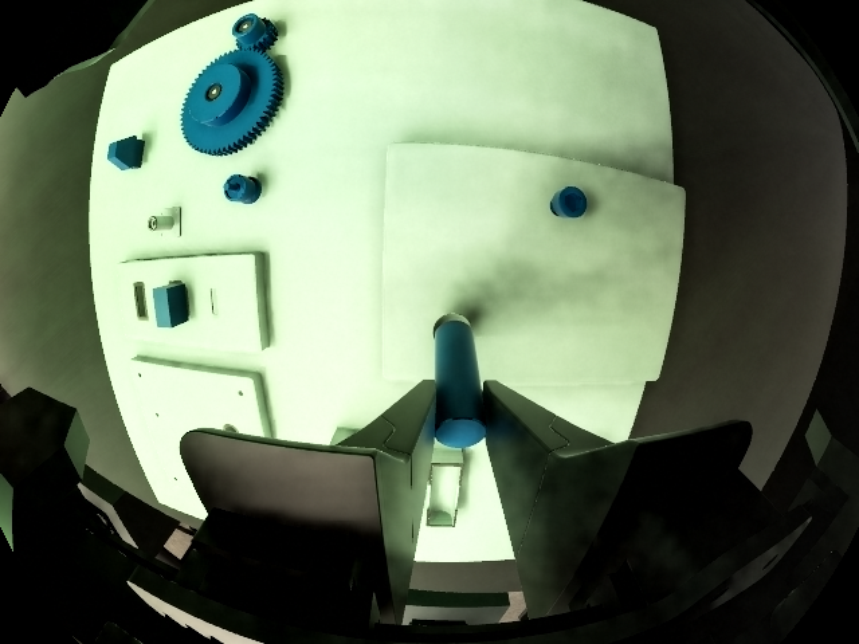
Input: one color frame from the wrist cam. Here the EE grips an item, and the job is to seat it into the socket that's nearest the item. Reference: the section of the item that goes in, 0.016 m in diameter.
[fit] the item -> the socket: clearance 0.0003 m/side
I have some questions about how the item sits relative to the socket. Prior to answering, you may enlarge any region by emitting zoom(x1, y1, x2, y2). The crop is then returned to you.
zoom(360, 290, 540, 470)
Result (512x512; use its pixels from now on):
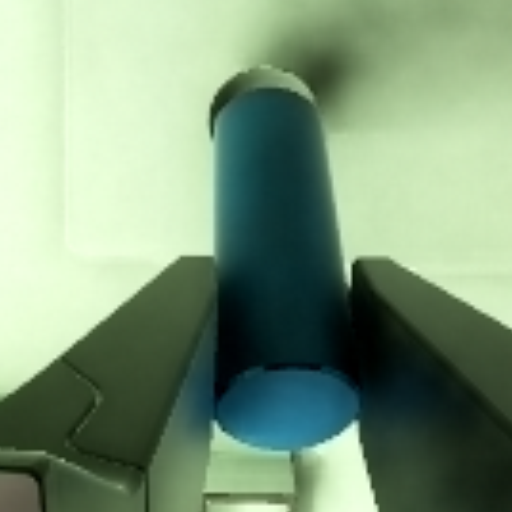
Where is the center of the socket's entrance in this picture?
x=263, y=120
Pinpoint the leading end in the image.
x=269, y=130
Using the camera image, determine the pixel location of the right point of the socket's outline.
x=317, y=109
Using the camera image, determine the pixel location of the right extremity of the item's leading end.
x=323, y=121
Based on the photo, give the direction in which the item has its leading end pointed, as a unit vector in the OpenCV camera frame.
[0.02, -0.56, 0.82]
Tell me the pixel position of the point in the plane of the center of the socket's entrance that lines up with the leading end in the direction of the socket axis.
x=265, y=113
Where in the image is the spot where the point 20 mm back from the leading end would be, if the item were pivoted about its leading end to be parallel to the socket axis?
x=279, y=179
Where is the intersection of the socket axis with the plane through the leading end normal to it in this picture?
x=267, y=137
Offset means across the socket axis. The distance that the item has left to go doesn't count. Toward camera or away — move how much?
1.0 mm away from the camera.
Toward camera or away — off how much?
1.0 mm toward the camera.
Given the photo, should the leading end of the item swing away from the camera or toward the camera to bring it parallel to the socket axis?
Away
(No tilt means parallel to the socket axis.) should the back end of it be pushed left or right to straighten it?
right
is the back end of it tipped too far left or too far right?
left
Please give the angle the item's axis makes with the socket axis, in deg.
19.4
